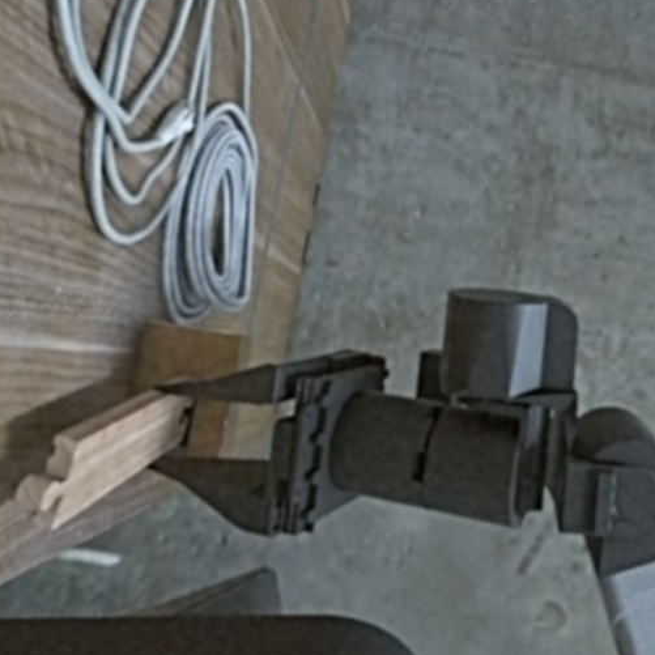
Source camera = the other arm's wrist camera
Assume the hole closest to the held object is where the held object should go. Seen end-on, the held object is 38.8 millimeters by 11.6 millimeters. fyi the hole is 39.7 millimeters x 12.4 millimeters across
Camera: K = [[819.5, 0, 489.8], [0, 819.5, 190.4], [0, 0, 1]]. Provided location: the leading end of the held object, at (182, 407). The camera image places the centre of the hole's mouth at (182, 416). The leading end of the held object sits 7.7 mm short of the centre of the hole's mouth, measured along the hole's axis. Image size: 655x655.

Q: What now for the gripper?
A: Swing the held object's rear end 5° up in the image and 5° towards the camera, pivoting on its leading end. Roll it 7° counterclockwise, as seen from its rear end. Move the held object 5.3 mm down in the image and 3.6 mm away from the camera. Then guide it straight in.
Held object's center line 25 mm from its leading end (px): (166, 416)
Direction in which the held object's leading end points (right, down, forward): [-0.01, 0.05, 1.00]
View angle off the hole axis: 17°
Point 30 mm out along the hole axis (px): (166, 422)
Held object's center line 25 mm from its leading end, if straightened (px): (169, 411)
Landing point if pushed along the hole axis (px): (185, 406)
